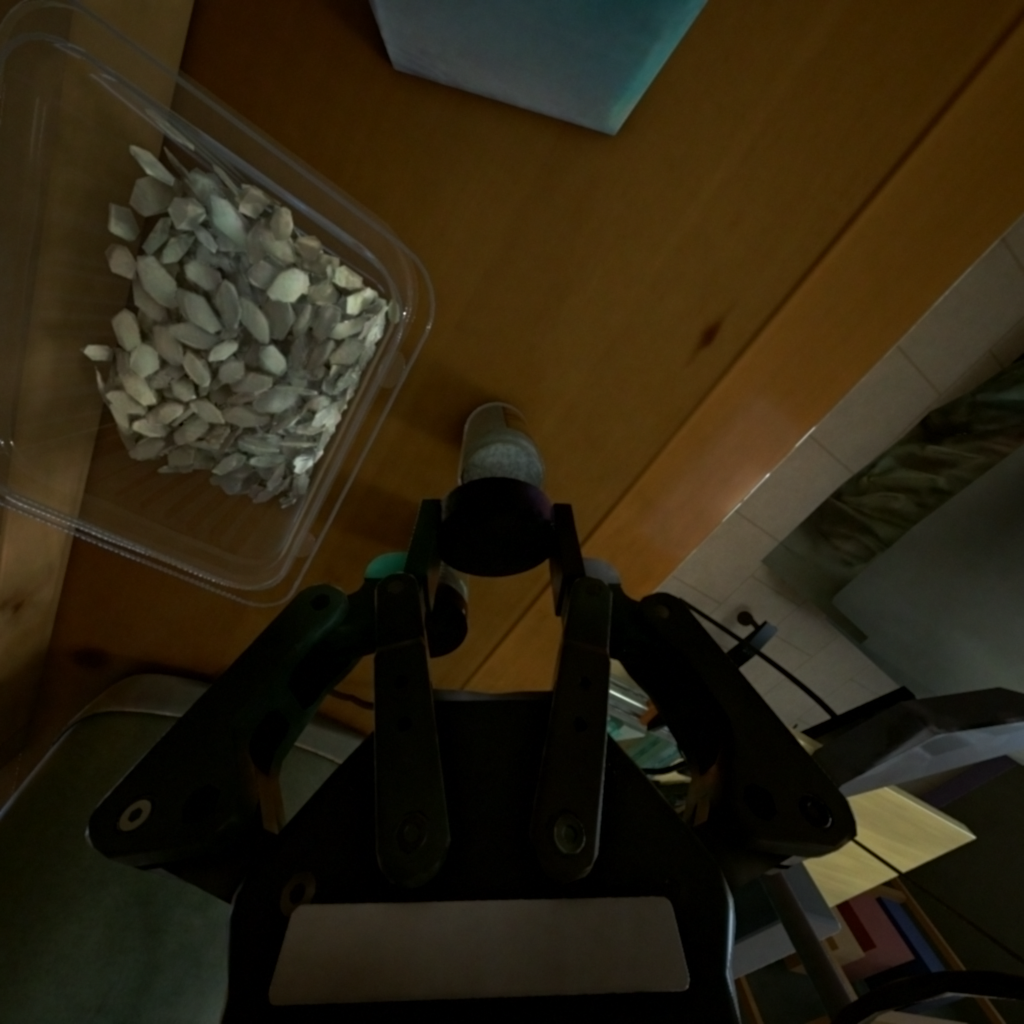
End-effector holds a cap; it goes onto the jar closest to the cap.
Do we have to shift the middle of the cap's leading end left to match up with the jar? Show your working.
Leading end at (495, 518), jar at (502, 481)
Gap along the axis ≈ 37.1 mm
Pushed straight on, it lands at (493, 481)
Its miss has a component of 9.3 px left
Scale that way ≈ 2.14 px/mm
Offset = 9.3 / 2.14 = 4.3 mm
=> no

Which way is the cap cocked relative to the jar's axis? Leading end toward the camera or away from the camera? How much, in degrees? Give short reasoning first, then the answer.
If it were straight, the cap would be seen about 28° from end-on
It's seen about 50° from end-on
Its rear end leans 50 - 28 = 22° away from the camera, so its leading end points toward the camera
=> 22° toward

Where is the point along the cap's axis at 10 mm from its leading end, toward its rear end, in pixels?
(496, 539)

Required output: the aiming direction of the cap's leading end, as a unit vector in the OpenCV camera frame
[-0.06, -0.76, 0.65]

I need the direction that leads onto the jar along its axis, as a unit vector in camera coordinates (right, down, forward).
[-0.07, -0.45, 0.89]

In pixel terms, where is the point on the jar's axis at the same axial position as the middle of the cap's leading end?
(506, 517)

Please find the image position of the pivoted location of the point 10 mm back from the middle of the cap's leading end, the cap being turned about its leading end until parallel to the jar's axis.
(496, 531)
